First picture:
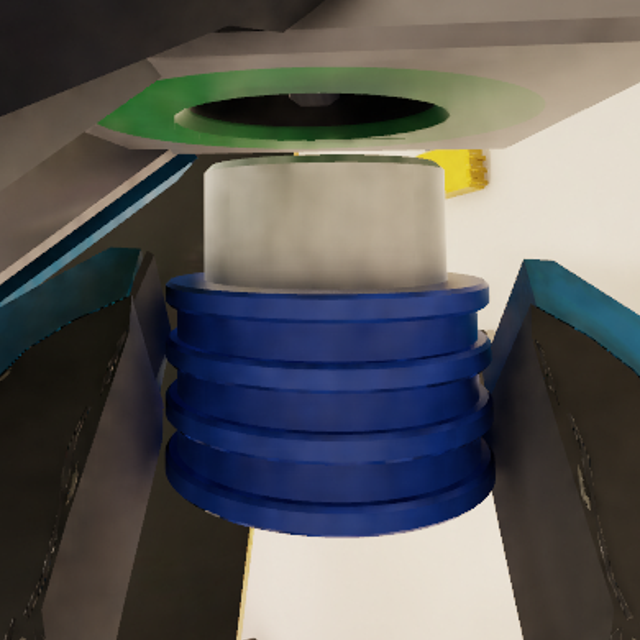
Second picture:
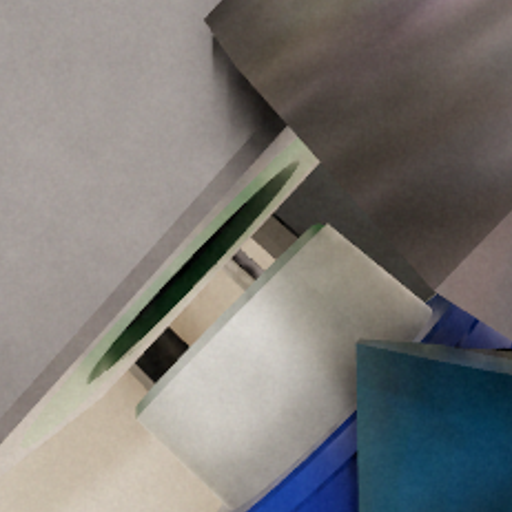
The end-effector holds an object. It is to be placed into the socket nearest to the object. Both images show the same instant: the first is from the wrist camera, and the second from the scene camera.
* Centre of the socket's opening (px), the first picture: (308, 120)
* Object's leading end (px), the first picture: (322, 166)
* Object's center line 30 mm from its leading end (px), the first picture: (325, 391)
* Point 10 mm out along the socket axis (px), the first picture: (309, 194)
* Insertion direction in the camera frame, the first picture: [-0.01, -1.00, 0.08]
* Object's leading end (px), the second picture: (224, 317)
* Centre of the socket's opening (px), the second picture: (190, 272)
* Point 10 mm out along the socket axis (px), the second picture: (258, 332)
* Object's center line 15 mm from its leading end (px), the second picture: (328, 410)
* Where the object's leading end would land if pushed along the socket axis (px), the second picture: (183, 281)
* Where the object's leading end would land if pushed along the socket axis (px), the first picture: (321, 122)
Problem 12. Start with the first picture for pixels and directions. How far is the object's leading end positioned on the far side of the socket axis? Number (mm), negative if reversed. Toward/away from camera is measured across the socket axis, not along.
2
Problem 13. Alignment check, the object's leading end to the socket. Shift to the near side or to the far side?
Near side
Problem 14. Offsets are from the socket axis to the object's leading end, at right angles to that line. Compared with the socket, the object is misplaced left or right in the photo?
Right
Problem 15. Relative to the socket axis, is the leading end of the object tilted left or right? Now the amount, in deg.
0°
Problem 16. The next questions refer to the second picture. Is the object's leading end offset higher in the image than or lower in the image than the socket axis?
Lower
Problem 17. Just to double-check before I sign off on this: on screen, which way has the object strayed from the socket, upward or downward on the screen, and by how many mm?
Downward, 1 mm
